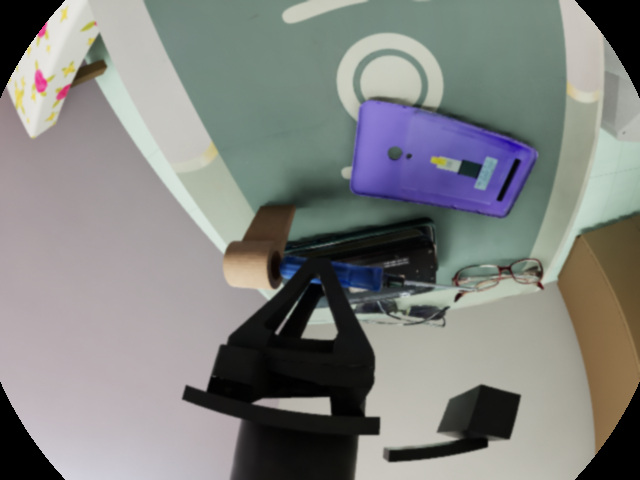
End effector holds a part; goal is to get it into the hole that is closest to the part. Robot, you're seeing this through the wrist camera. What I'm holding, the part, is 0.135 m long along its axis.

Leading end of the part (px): (282, 265)
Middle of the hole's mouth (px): (276, 265)
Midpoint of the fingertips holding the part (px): (322, 267)
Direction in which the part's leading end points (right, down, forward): [-0.95, -0.10, 0.28]
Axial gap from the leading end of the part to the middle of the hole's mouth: 2.7 mm
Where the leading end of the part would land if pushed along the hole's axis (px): (278, 265)
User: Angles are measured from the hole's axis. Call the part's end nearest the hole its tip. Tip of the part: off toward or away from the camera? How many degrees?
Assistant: Away, 5°
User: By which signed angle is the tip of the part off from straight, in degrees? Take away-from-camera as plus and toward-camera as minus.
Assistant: +5°
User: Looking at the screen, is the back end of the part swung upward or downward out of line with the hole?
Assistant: downward
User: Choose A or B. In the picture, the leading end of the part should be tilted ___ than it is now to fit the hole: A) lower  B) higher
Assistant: A
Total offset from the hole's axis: 4.7 mm
